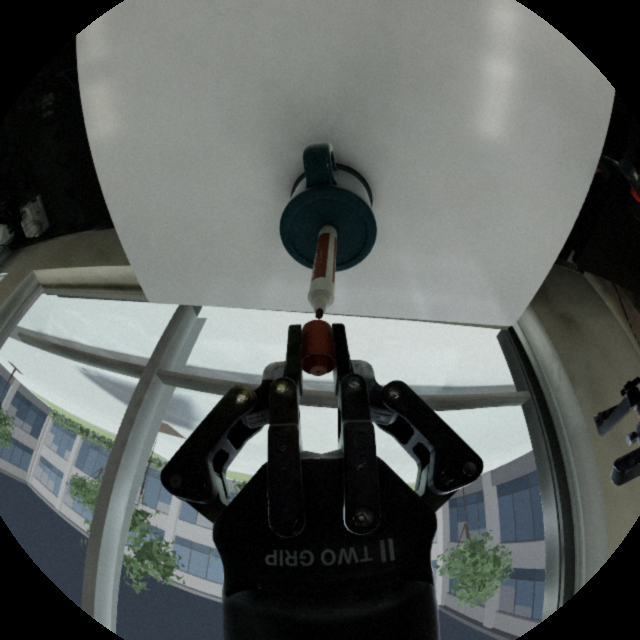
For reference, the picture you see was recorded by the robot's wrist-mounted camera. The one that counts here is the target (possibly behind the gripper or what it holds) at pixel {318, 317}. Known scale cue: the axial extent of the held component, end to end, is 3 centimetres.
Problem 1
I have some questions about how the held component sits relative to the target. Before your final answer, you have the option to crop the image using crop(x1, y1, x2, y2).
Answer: crop(250, 300, 350, 400)
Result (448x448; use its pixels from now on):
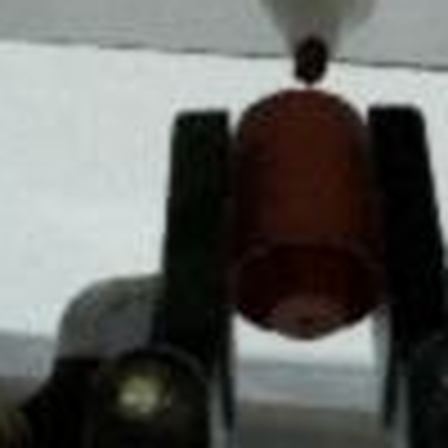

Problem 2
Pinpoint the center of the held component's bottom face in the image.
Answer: [300, 137]

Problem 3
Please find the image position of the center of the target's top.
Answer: [308, 77]

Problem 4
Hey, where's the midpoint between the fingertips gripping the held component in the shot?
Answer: [299, 156]

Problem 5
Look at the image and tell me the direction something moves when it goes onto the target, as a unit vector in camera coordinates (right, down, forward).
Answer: [0.08, -0.73, 0.68]

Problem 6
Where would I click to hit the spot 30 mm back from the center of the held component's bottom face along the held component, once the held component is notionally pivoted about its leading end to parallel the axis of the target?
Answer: [279, 329]

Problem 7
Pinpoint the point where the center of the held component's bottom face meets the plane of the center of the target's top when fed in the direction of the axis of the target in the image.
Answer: [306, 84]

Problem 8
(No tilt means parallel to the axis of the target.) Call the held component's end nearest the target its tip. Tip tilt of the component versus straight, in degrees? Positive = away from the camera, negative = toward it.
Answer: +5°

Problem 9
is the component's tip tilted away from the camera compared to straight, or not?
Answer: yes

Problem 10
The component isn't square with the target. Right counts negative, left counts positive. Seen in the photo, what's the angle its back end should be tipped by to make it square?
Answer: 6°

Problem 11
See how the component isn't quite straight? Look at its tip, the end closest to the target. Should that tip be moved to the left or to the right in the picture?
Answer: Right

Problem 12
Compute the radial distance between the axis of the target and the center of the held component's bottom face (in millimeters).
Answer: 1.5 mm
